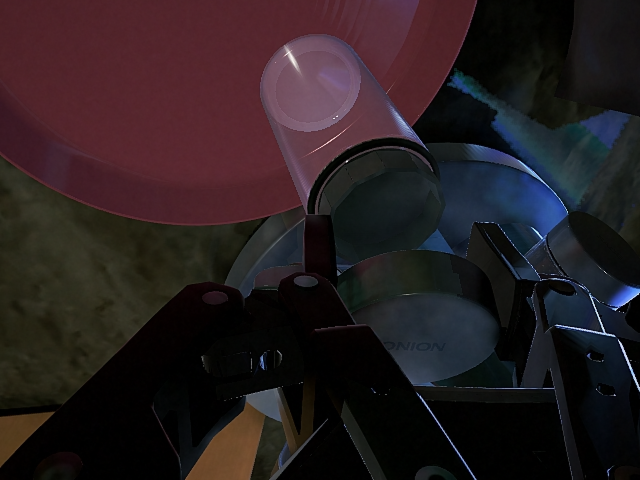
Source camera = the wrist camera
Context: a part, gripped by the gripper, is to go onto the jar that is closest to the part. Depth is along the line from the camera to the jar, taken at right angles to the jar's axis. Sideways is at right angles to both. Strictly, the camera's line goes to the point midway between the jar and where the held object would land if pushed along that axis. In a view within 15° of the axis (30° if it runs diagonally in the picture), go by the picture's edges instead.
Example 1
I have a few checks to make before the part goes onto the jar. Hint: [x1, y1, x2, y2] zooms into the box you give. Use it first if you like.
[190, 90, 560, 460]
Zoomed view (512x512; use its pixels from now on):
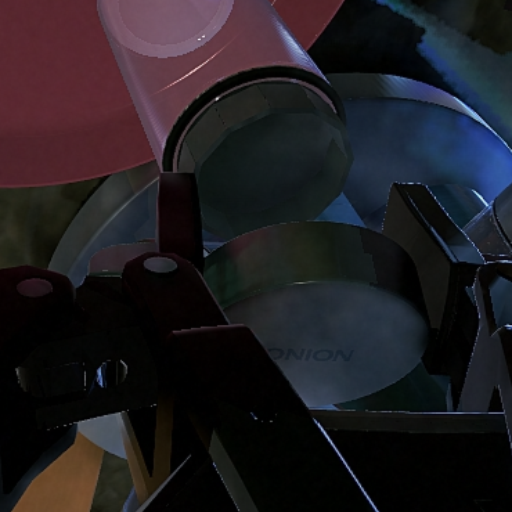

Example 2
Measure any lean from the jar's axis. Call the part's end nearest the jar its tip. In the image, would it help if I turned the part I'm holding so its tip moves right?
No
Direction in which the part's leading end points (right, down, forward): [-0.02, -0.76, 0.65]

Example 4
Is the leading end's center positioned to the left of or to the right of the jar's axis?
Left

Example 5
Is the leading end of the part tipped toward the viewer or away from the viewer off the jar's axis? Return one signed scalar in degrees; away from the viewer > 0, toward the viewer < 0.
-1

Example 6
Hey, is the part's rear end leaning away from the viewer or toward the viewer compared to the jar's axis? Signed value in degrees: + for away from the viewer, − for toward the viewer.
1
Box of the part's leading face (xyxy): [184, 219, 417, 354]
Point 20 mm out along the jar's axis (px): (306, 241)
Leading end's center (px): (299, 294)
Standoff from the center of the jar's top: 31.0 mm
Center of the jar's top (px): (271, 179)
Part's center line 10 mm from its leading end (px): (305, 340)
